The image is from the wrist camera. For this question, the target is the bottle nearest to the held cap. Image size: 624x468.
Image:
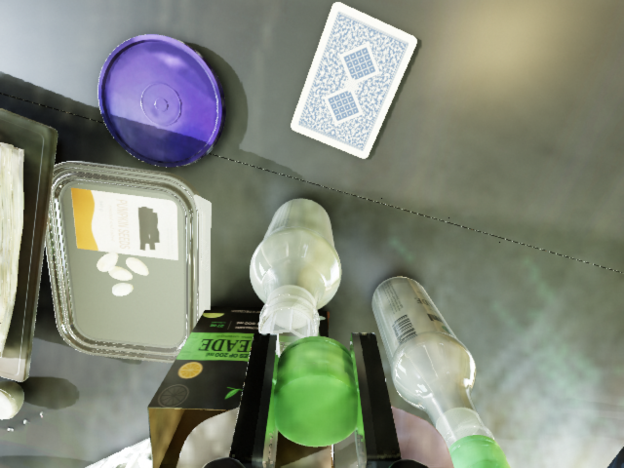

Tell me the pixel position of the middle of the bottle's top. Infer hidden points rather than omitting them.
(285, 352)

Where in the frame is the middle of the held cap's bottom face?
(315, 368)

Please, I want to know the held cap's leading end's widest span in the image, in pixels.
78 px

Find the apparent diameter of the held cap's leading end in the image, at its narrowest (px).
64 px

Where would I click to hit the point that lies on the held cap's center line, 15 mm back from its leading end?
(316, 406)

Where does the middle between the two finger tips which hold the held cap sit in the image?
(315, 352)

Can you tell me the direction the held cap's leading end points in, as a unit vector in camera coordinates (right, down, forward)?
[0.01, -0.31, 0.95]

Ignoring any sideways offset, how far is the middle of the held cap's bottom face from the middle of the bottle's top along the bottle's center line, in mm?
12.7 mm

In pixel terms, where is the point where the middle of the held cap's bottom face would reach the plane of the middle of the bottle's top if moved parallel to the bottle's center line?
(315, 344)

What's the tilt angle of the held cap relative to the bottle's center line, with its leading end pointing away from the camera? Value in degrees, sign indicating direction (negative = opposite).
0

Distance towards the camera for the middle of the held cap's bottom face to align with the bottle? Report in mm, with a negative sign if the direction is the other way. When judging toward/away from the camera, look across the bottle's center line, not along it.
-4.2

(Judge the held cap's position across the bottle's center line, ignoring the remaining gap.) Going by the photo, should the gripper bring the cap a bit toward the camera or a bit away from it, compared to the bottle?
A bit away from the camera, 4.2 mm.

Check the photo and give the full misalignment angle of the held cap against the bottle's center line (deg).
0°
